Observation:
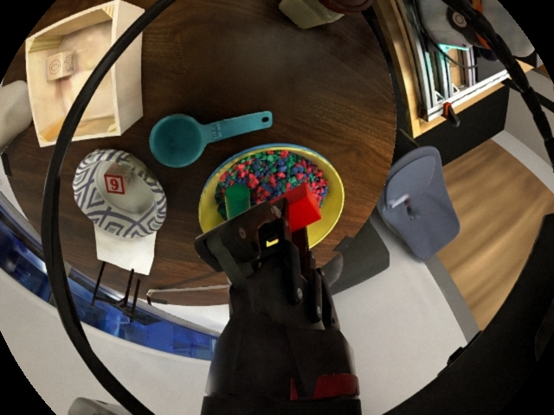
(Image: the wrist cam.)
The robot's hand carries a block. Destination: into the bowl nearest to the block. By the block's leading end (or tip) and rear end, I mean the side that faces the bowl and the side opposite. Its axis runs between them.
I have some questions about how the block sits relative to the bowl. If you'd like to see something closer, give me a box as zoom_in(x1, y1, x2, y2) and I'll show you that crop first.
zoom_in(120, 0, 400, 280)
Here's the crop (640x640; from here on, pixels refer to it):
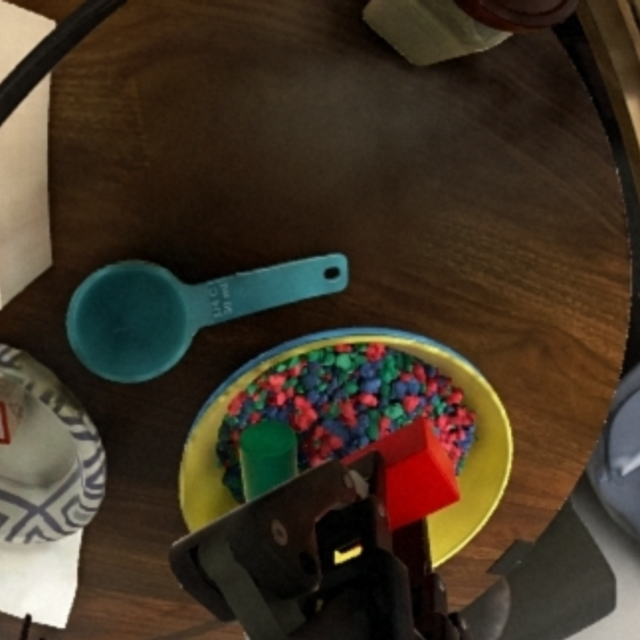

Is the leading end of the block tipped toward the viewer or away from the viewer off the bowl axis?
Away

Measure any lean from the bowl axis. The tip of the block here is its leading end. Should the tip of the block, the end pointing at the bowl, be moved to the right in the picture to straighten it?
No

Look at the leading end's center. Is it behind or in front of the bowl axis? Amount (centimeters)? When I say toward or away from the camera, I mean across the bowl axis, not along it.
In front, 2.38 cm

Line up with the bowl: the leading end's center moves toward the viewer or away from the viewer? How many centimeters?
Away, 2.38 cm

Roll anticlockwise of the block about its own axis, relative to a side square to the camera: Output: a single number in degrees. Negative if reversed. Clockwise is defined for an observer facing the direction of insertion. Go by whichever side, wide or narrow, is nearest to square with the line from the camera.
32.9

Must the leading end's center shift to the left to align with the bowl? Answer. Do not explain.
Yes

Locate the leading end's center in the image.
(381, 469)

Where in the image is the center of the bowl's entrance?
(353, 494)

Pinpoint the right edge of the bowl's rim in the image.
(508, 448)

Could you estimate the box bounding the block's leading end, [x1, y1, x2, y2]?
[310, 414, 454, 517]

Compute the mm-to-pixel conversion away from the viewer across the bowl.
1.4

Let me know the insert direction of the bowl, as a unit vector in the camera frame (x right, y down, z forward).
[-0.18, -0.65, 0.74]

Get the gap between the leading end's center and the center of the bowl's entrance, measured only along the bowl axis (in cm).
1.36 cm

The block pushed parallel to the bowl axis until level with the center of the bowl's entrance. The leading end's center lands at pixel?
(375, 451)
